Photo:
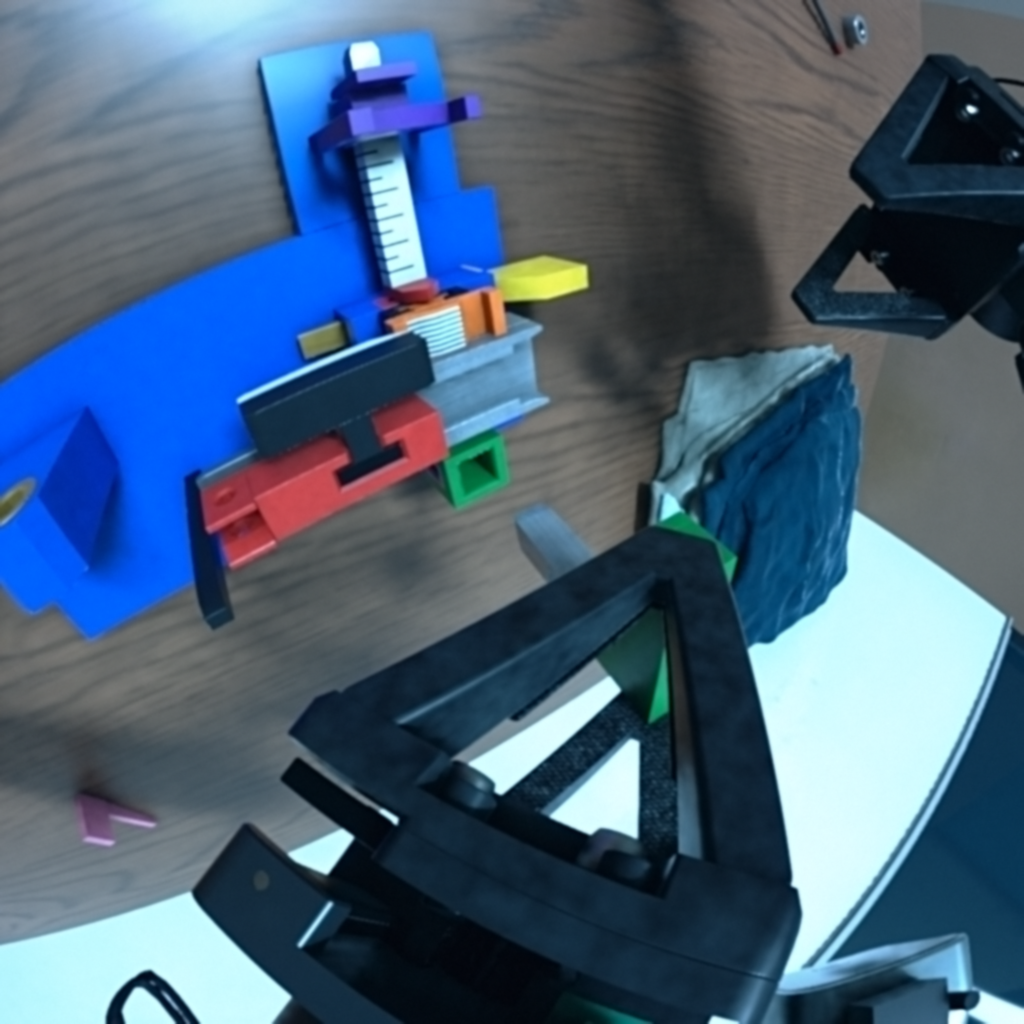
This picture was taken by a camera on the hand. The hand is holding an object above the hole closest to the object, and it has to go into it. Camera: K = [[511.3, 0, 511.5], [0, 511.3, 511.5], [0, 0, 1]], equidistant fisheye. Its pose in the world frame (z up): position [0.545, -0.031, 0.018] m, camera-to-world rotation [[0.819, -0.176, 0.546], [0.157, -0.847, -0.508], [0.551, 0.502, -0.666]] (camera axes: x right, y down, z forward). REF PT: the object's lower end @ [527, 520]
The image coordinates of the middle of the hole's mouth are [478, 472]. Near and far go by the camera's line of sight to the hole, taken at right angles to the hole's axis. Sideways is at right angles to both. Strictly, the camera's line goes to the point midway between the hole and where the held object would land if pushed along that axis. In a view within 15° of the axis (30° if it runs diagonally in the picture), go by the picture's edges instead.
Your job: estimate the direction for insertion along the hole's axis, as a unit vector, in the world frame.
[0.00, 0.00, -1.00]
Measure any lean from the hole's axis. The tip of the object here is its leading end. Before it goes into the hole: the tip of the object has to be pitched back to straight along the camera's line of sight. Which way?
Toward the lens
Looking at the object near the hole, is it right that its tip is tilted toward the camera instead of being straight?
No
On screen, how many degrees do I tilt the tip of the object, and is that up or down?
5.3°, down
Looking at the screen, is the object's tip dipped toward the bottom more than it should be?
No
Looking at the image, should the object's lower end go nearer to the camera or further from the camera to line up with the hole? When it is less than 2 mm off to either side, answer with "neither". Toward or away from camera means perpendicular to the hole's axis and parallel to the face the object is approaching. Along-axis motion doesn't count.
Nearer
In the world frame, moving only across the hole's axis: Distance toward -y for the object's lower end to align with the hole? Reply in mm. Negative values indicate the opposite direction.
-7
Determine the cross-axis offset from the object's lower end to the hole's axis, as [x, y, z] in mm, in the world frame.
[-6.1, 6.9, 0.0]
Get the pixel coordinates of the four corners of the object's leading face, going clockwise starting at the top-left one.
[512, 515], [539, 502], [542, 525], [516, 537]
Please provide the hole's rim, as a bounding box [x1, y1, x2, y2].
[457, 447, 498, 497]
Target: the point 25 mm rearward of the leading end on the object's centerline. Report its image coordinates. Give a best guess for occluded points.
[563, 561]
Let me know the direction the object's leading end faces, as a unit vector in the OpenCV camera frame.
[-0.46, -0.55, 0.70]
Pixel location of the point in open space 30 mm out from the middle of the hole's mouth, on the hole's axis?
[521, 511]
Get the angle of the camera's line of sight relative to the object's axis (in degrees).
47.3
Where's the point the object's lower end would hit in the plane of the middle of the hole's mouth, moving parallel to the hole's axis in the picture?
[489, 485]
